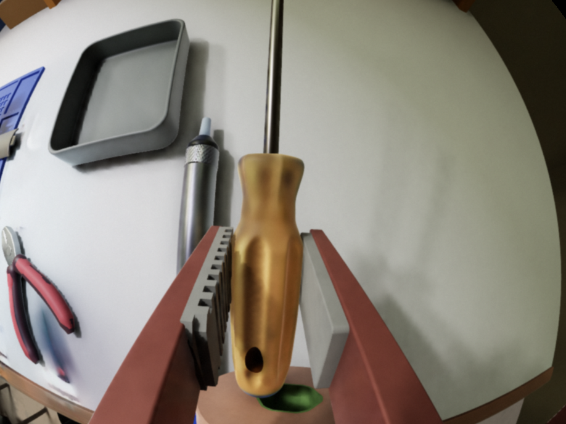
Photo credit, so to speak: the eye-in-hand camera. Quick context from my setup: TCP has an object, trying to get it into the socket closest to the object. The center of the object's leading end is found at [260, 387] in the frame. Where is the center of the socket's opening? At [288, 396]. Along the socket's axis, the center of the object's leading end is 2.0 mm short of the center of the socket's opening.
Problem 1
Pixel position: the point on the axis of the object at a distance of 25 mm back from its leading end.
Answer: [262, 330]

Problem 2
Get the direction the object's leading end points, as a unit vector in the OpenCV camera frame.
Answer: [-0.05, 0.99, 0.13]

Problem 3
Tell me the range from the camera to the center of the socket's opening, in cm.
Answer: 9.5 cm

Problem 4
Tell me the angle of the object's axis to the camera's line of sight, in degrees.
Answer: 47

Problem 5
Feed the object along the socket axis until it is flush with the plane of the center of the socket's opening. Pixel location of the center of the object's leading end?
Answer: [259, 392]

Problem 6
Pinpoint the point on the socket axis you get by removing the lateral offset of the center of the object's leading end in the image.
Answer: [289, 392]

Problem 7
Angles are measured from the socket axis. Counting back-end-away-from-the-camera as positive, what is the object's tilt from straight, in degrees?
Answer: -17 degrees

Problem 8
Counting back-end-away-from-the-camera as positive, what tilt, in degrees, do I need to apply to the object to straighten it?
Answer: 17 degrees

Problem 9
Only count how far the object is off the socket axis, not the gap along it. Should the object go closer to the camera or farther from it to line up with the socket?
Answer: Closer

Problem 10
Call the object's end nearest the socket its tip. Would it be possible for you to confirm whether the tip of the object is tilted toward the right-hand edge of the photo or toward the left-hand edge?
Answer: It is tilted toward the left-hand edge.

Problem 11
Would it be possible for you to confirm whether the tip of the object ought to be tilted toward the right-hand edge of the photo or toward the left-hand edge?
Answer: It ought to be tilted toward the right-hand edge.
